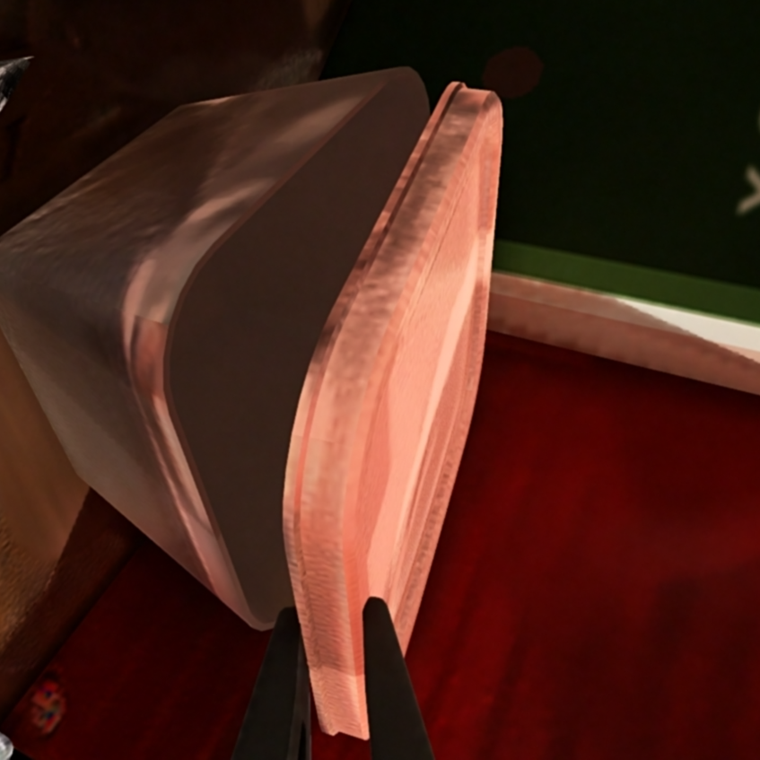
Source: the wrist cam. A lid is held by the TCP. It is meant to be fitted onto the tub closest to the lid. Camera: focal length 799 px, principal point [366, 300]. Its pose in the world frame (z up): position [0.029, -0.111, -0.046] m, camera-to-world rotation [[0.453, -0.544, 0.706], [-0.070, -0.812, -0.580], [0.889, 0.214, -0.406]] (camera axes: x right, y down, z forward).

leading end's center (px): [399, 399]
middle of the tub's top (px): [346, 346]
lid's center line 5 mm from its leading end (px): [423, 404]
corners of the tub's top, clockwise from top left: [130, 319], [426, 35], [444, 358], [262, 667]
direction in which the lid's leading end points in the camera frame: [-0.95, -0.18, 0.25]
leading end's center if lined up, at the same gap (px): [412, 364]
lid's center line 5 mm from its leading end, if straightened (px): [422, 405]
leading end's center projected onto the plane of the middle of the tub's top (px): [332, 379]
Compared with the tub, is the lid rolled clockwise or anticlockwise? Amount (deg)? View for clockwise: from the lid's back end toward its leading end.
1 degree anticlockwise
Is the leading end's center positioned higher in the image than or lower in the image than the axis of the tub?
lower
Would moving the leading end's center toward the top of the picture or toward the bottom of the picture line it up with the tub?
up
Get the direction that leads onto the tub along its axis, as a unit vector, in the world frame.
[0.00, 0.00, -1.00]
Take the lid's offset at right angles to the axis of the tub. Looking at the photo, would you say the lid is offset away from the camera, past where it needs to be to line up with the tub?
No
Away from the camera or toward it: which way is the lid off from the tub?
toward
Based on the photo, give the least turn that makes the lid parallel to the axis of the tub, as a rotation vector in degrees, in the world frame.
[-4, -9, 0]
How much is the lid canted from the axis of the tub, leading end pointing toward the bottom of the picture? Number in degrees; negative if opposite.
4
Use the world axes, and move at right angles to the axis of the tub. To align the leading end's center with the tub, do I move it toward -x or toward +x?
+x
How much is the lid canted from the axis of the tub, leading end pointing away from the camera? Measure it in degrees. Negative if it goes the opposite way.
-9
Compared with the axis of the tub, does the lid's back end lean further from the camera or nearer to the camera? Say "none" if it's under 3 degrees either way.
further
